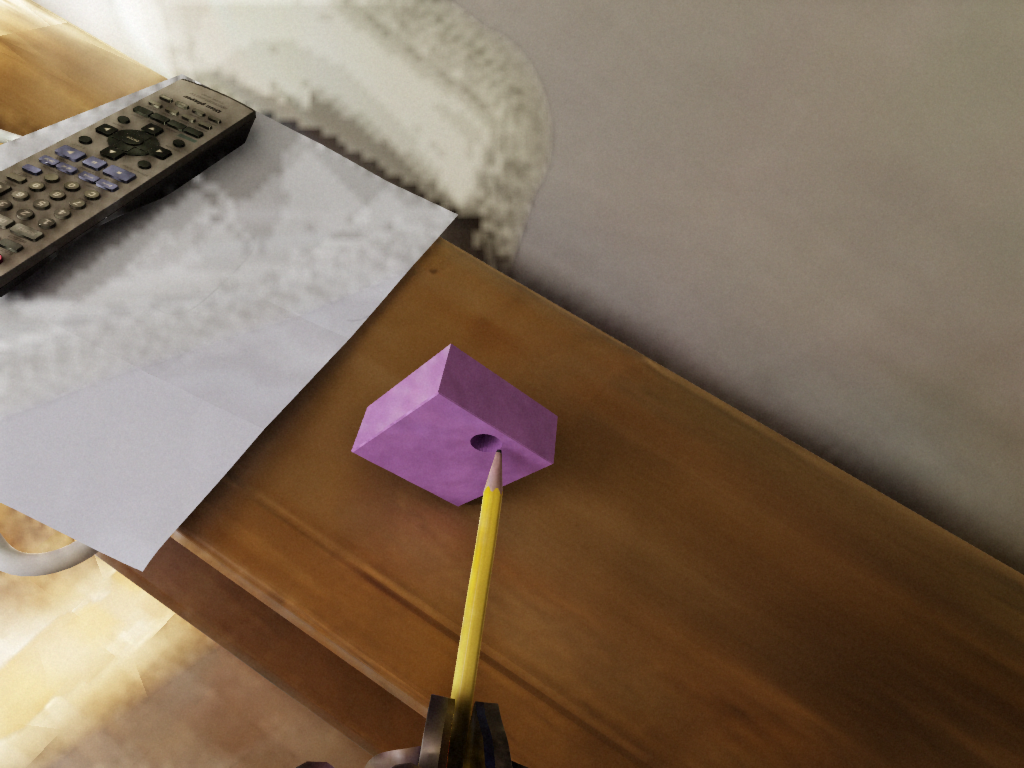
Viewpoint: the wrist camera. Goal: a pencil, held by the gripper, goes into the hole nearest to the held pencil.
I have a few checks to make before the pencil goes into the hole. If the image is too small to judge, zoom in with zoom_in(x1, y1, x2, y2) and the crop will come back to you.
zoom_in(440, 410, 570, 540)
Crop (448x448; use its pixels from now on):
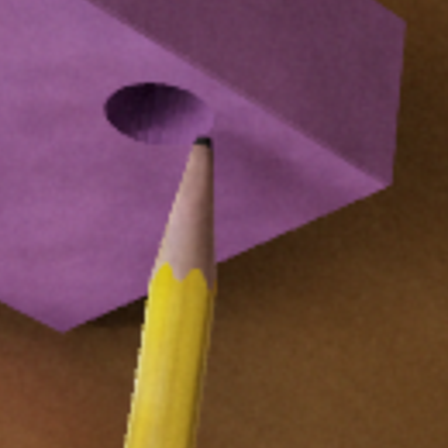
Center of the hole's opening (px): (159, 115)
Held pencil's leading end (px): (204, 135)
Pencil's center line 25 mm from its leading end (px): (169, 361)
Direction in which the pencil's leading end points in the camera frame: [0.14, -0.88, 0.45]
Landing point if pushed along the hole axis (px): (206, 125)
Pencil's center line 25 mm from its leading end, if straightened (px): (170, 342)
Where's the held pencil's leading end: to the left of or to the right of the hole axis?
Right
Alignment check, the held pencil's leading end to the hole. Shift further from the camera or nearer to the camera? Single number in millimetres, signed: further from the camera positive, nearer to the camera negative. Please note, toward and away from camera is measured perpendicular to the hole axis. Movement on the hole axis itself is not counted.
-0.3
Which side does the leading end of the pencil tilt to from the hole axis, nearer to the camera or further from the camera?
Nearer
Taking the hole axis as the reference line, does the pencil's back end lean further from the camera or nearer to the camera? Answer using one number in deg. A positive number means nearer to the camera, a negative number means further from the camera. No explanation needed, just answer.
-13
